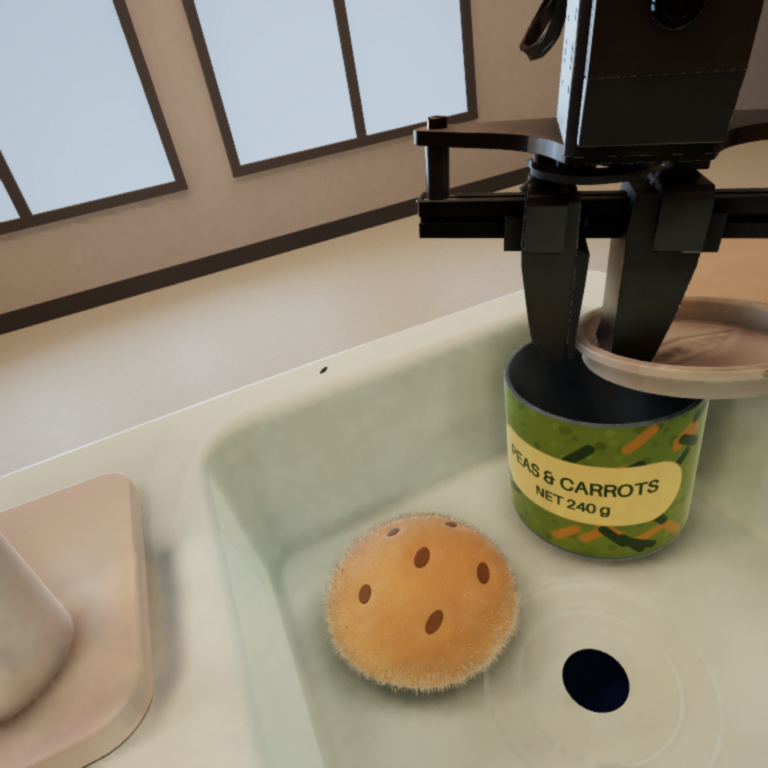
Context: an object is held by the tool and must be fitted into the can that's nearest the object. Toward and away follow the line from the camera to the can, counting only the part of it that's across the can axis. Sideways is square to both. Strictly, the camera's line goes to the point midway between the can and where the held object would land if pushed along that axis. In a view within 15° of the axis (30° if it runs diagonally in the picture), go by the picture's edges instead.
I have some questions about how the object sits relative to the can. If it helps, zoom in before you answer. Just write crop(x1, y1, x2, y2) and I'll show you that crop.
crop(358, 180, 768, 590)
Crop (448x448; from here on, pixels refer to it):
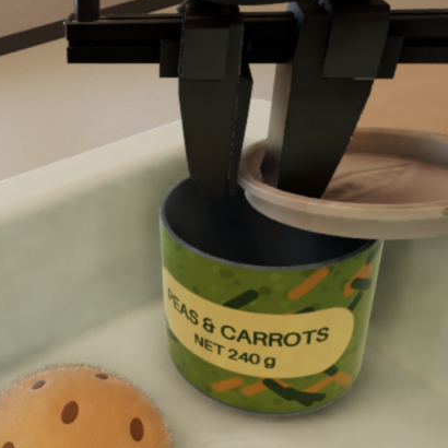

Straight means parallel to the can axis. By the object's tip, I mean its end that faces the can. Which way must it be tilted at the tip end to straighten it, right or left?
left

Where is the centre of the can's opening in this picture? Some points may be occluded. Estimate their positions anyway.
[266, 206]

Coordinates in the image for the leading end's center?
[356, 193]

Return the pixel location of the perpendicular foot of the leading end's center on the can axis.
[267, 183]

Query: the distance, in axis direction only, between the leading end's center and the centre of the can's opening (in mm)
7.9 mm

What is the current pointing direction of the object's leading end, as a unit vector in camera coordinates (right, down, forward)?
[0.13, 0.91, 0.40]

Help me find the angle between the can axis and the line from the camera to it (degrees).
59°

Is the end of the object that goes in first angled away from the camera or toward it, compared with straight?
toward

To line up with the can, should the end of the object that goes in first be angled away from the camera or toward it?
away

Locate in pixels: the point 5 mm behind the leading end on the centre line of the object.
[358, 176]

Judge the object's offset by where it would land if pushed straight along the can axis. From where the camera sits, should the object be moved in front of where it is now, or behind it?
behind

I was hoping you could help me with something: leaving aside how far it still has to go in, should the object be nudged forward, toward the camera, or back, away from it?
back

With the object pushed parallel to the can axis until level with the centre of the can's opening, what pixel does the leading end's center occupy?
[352, 217]

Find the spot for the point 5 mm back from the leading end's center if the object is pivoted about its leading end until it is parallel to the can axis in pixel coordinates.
[358, 177]
